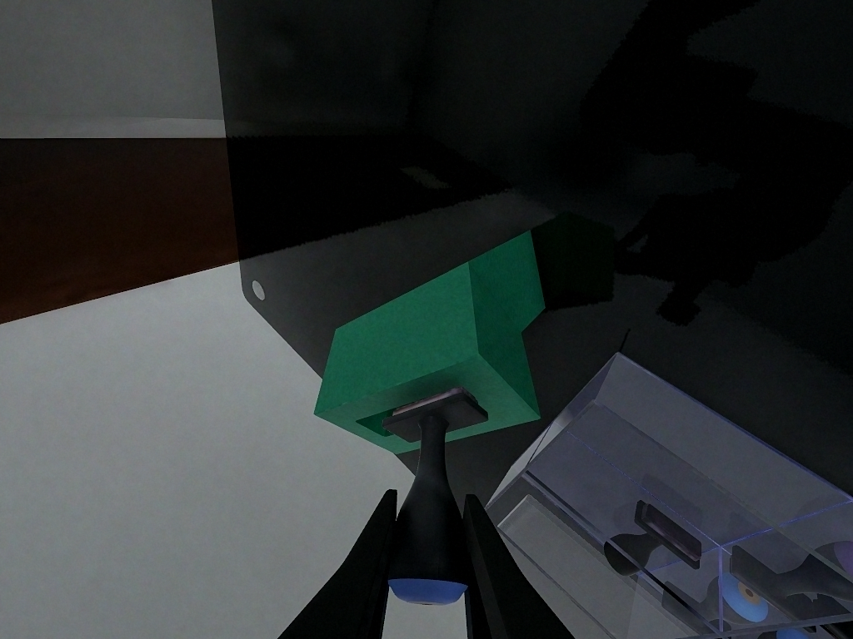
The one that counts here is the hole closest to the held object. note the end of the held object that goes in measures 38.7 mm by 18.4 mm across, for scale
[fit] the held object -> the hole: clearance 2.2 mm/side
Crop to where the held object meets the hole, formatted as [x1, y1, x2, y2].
[170, 230, 570, 630]
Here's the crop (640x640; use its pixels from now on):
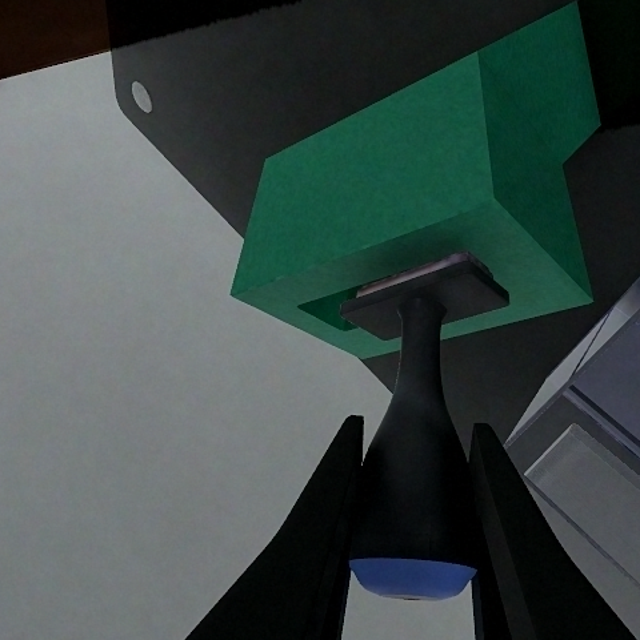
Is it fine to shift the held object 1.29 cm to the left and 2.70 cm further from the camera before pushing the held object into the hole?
Not yet. Tilt the held object's rear end 2 degrees to the right and 2 degrees further from the camera, pivoting on its leading end. Turn it 3 degrees clockwise, as seen from its rear end. Then make that move, and guide it straight in.
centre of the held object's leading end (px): (423, 278)
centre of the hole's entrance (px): (374, 303)
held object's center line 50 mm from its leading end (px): (413, 523)
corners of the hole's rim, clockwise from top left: (294, 306), (412, 267), (457, 300), (343, 331)
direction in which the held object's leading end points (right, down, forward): [0.05, -0.71, 0.70]
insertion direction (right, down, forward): [0.02, -0.74, 0.67]
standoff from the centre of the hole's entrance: 0.56 cm
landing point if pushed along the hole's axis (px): (423, 258)
